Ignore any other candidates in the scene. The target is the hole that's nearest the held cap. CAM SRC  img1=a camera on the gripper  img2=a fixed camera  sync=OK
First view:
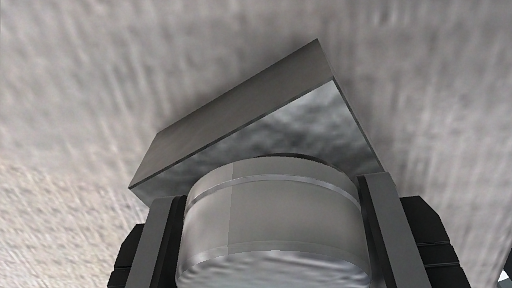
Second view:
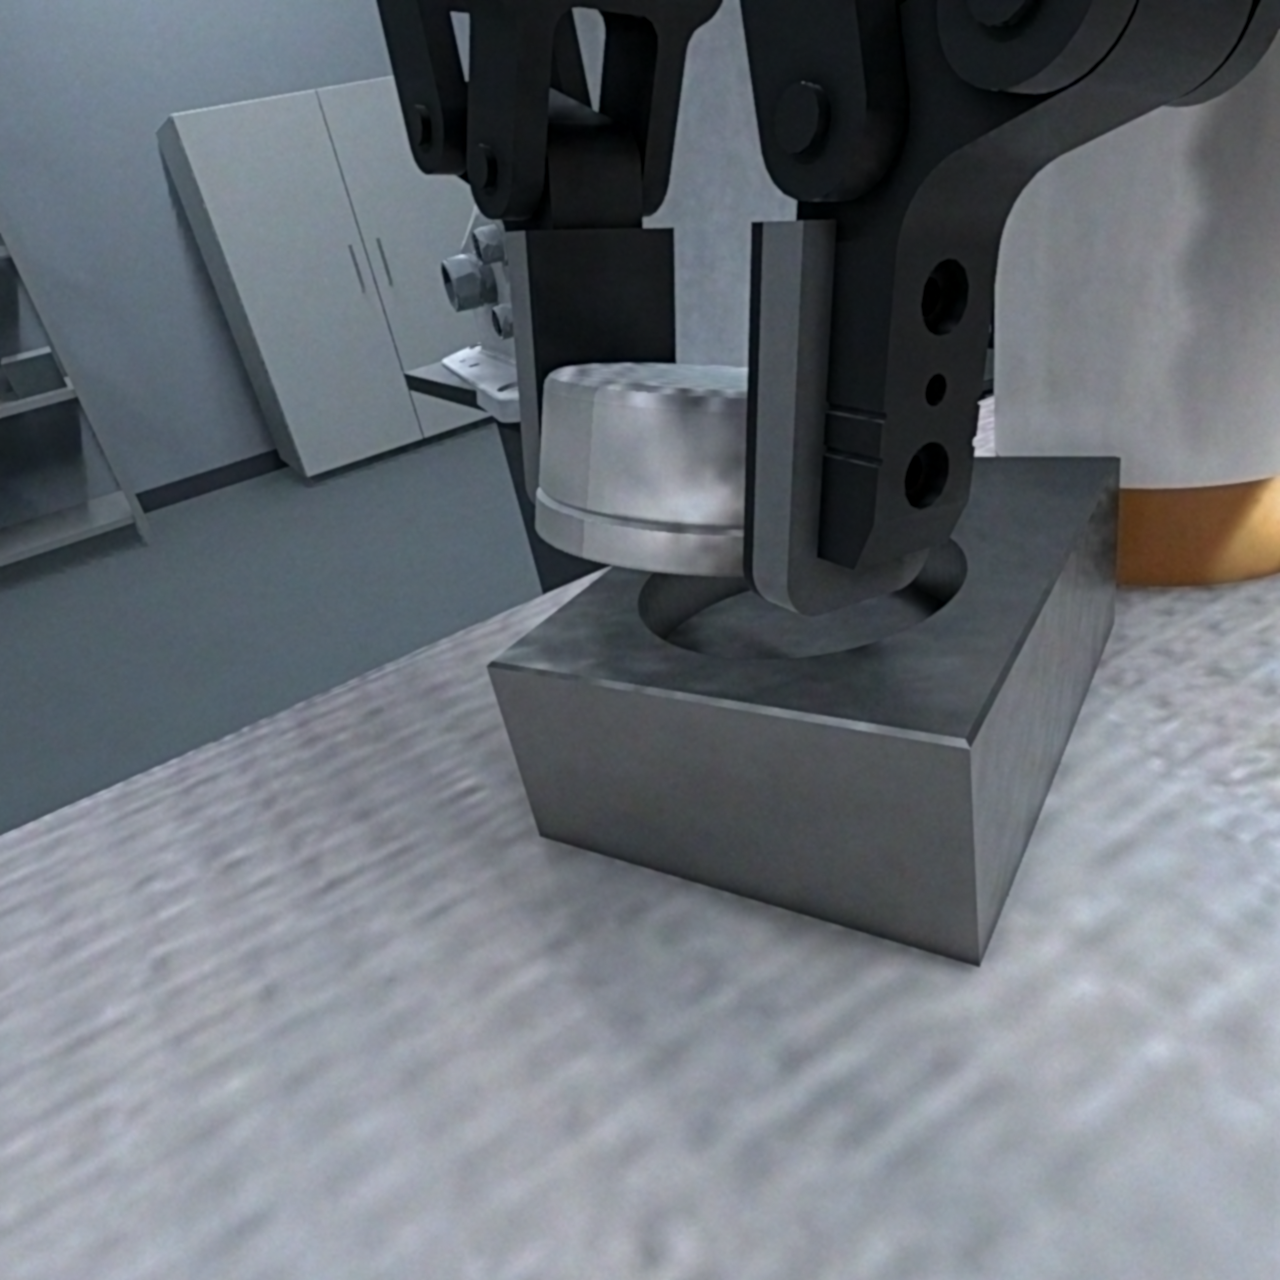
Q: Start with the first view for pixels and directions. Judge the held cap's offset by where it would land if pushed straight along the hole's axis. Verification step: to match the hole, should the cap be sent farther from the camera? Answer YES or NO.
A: YES
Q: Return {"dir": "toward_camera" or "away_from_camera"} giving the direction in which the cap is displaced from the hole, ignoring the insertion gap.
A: {"dir": "toward_camera"}
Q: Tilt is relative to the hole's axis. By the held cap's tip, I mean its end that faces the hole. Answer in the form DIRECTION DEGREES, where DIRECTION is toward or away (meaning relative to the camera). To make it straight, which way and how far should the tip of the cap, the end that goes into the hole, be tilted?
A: away 15.6
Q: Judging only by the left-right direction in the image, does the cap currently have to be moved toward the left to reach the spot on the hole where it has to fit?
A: No
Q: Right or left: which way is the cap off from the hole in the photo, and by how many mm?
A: Left, 2.7 mm
